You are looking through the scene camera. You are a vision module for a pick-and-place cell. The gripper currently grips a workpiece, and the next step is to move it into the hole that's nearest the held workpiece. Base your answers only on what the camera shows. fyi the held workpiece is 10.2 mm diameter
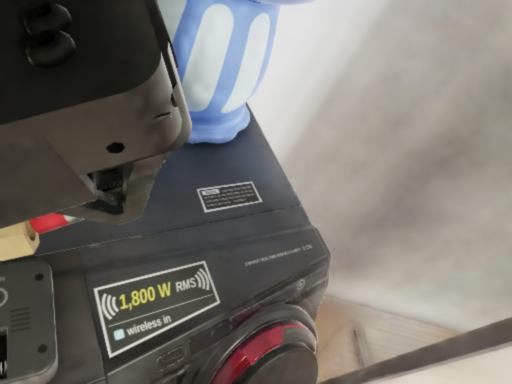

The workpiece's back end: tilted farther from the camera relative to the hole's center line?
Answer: no

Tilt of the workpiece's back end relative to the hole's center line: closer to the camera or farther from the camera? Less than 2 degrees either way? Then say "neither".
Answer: closer

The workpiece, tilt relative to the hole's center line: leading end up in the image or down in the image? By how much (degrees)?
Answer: down, 7 degrees
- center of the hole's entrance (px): (29,224)
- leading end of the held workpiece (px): (32,222)
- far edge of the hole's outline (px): (34,223)
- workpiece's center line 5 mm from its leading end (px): (45,218)
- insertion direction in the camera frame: [-0.93, 0.20, -0.31]
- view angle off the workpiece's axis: 65 degrees
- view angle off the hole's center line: 76 degrees

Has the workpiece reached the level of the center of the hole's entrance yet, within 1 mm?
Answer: yes
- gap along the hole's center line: 0.8 mm
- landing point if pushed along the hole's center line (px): (30,223)
